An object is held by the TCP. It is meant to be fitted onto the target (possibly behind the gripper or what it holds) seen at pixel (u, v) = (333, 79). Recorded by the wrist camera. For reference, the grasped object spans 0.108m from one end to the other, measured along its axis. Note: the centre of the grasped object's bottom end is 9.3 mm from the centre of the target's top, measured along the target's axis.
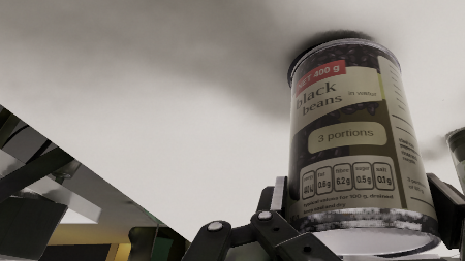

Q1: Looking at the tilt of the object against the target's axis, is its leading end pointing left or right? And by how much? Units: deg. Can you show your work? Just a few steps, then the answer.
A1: Leading end at (344, 82)
50 mm back along its center line: (350, 144)
If it were straight, that would be at (352, 144)
The difference has a component of 1.5 px left
At about 1.7 px/mm, that's 1.5 / 1.7 = 0.9 mm
Its back end leans asin(0.9 / 50) = 1° that way, so its leading end points right
=> 1° right
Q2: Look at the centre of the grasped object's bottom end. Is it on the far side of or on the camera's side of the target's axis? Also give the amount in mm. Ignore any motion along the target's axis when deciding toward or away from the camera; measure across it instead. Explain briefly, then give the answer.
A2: Leading end at (344, 82), target at (333, 79)
Gap along the axis ≈ 9.3 mm
Pushed straight on, it lands at (343, 72)
Its miss has a component of 5.1 px towards the camera
Scale that way ≈ 0.97 px/mm
Offset = 5.1 / 0.97 = 5.3 mm
=> 5.3 mm to the camera's side
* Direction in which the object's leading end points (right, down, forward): [0.01, -0.83, 0.55]
